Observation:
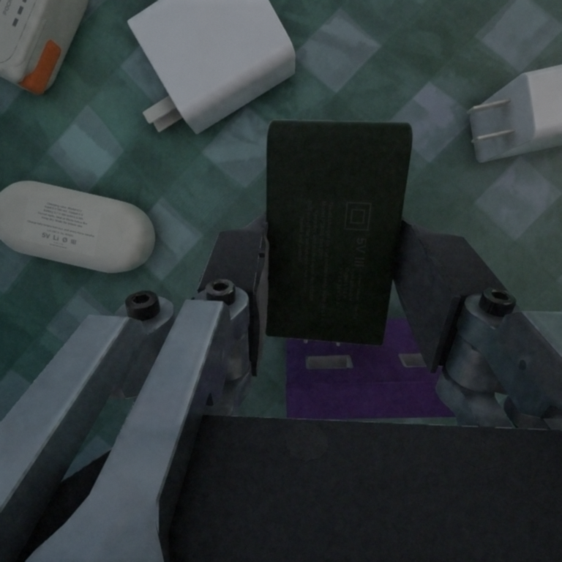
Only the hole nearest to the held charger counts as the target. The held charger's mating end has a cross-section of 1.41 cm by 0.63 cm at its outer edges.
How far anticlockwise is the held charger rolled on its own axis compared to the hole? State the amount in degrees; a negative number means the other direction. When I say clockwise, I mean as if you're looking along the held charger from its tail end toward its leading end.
-7

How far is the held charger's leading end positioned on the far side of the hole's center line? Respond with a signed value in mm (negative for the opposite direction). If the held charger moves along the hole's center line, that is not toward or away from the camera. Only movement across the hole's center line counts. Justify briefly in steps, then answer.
Leading end at (321, 341), hole at (328, 361)
Gap along the axis ≈ 7.8 mm
Pushed straight in, it lands at (321, 357)
Its miss has a component of 3.8 px further from the camera
Scale that way ≈ 1.43 px/mm
Offset = 3.8 / 1.43 = 2.7 mm
Answer: +2.7

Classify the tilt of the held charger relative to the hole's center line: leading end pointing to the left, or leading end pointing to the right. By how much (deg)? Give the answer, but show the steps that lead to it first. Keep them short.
Leading end at (321, 341)
50 mm back along its center line: (331, 215)
If it were straight, that would be at (322, 215)
The difference has a component of 8.3 px to the right
At about 2.92 px/mm, that's 8.3 / 2.92 = 2.8 mm
Its tail end leans asin(2.8 / 50) = 3° that way, so its leading end points to the left
Answer: 3° left

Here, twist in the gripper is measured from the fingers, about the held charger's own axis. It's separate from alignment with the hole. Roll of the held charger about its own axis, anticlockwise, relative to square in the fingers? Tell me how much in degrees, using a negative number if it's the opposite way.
-5

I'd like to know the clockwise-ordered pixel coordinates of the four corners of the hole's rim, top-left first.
(308, 356), (347, 355), (350, 367), (309, 368)

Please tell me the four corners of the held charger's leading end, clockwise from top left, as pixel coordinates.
(304, 335), (339, 338), (340, 346), (303, 343)

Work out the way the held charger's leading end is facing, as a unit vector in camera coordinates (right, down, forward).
[-0.02, 0.93, 0.38]

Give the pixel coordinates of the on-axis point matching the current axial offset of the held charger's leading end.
(328, 344)
